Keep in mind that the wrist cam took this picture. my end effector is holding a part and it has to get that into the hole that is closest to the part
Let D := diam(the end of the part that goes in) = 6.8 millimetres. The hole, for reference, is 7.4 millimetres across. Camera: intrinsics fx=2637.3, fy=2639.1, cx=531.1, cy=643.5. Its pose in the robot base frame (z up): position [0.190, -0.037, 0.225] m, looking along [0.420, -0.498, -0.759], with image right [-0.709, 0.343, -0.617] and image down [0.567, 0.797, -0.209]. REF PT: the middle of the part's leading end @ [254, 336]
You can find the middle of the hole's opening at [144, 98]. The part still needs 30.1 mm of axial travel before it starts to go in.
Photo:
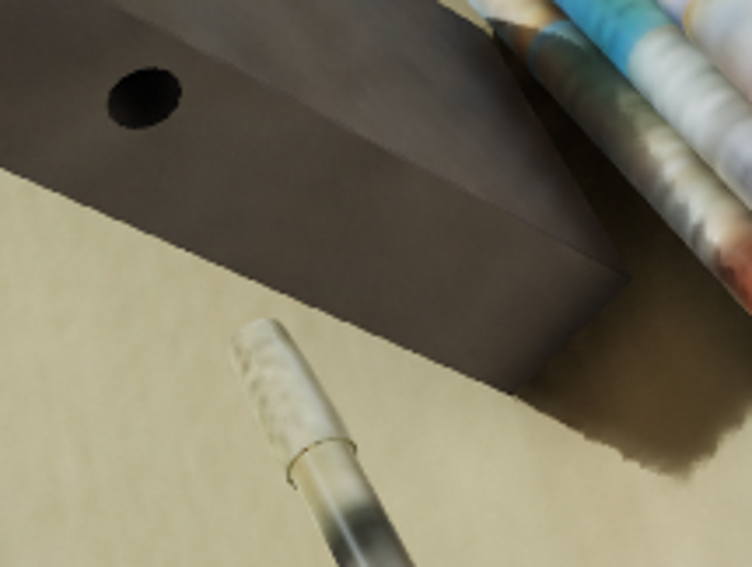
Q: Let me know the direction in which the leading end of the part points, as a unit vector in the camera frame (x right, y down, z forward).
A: [-0.43, -0.77, 0.47]
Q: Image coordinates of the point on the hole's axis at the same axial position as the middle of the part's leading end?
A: [250, 321]
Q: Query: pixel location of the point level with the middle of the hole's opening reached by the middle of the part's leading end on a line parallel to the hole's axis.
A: [148, 114]
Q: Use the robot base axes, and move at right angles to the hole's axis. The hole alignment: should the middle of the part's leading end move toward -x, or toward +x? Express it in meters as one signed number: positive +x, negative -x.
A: -0.0013
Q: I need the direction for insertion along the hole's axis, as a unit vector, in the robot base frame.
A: [0.07, -1.00, 0.00]
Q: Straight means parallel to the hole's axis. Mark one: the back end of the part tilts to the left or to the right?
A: right
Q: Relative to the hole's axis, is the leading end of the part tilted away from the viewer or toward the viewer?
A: Toward
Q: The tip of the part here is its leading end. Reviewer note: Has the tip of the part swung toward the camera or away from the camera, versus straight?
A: The tip has swung 3° toward the camera.
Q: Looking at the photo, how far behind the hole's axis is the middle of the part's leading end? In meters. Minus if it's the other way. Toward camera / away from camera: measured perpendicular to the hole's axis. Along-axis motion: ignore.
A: 0.0021
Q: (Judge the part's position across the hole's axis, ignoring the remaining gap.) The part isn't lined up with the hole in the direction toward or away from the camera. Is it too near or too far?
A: Too far
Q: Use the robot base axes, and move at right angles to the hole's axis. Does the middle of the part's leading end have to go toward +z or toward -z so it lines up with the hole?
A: +z
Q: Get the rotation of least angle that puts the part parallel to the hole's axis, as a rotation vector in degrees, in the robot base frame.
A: [4, 0, 0]
